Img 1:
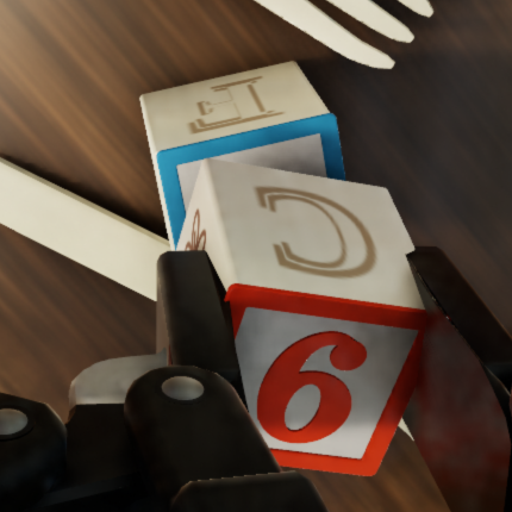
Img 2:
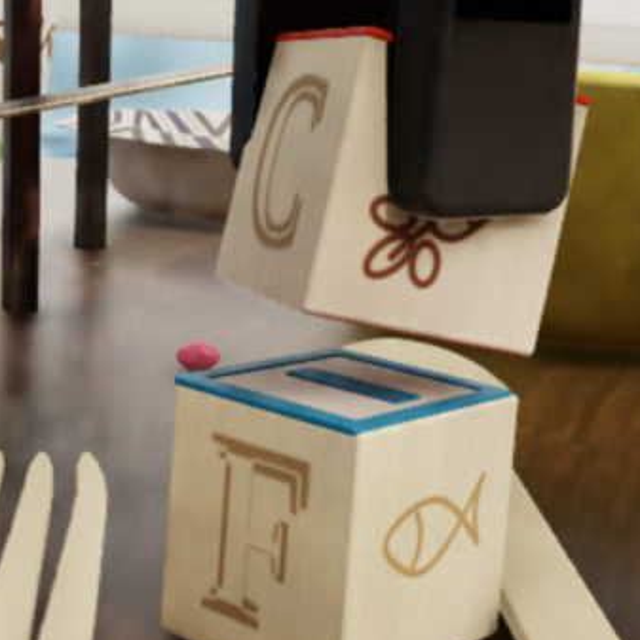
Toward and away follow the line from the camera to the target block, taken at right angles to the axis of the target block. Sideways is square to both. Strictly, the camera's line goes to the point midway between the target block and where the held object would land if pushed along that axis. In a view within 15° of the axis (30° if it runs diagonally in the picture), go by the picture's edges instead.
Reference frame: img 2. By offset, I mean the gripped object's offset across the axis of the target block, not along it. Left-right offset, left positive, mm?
-1.8 mm

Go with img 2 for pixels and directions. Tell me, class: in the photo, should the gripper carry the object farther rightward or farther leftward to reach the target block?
It should carry it farther leftward.

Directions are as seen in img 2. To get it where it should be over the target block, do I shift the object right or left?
left

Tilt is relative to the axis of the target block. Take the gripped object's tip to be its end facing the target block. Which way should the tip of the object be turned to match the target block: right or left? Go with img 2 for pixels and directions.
Right

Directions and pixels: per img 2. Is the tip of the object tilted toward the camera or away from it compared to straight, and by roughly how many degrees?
Toward the camera, 7°

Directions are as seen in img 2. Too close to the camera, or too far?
Too far.
